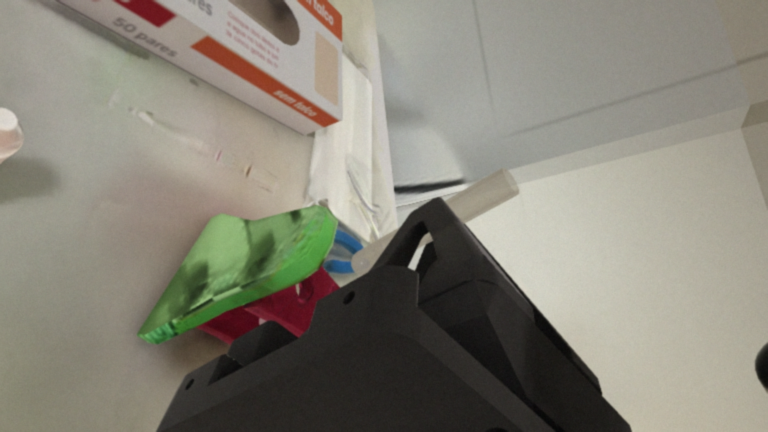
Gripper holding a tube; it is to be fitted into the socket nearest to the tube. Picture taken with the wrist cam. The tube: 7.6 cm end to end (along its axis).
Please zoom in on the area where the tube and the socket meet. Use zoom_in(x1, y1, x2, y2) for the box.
zoom_in(230, 200, 430, 400)
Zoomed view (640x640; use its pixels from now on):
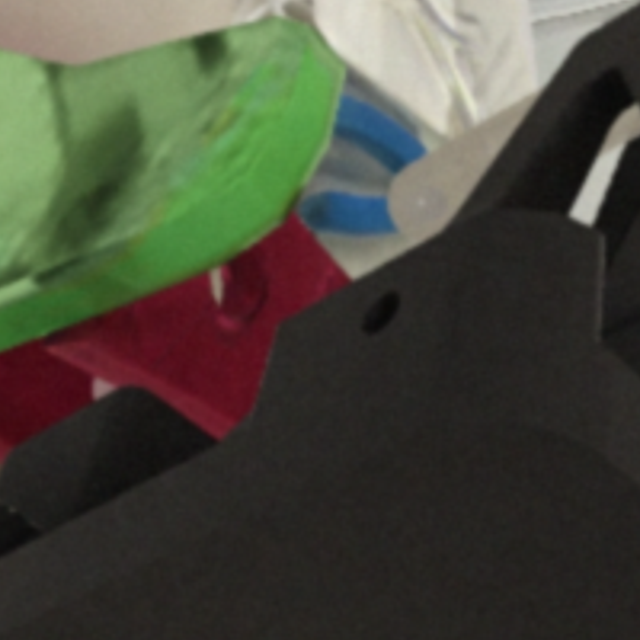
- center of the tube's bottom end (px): [399, 217]
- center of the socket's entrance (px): [240, 274]
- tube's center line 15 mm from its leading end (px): [482, 171]
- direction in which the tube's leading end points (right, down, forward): [-0.75, 0.46, 0.48]
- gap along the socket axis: 37 mm
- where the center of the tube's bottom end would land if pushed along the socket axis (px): [194, 257]
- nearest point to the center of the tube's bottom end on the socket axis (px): [441, 238]
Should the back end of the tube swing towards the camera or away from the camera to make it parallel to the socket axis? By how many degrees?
away, 3°
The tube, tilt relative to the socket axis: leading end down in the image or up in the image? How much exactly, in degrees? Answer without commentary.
down, 15°
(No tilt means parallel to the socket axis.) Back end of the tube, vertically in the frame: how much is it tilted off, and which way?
15°, up
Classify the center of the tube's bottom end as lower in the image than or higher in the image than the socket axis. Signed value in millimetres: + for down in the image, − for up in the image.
-4
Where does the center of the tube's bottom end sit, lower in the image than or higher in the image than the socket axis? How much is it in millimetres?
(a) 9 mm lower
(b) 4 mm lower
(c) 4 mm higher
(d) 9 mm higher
c
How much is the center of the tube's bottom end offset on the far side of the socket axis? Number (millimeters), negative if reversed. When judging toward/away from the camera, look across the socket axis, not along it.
-9
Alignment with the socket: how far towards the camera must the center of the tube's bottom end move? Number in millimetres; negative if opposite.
-9
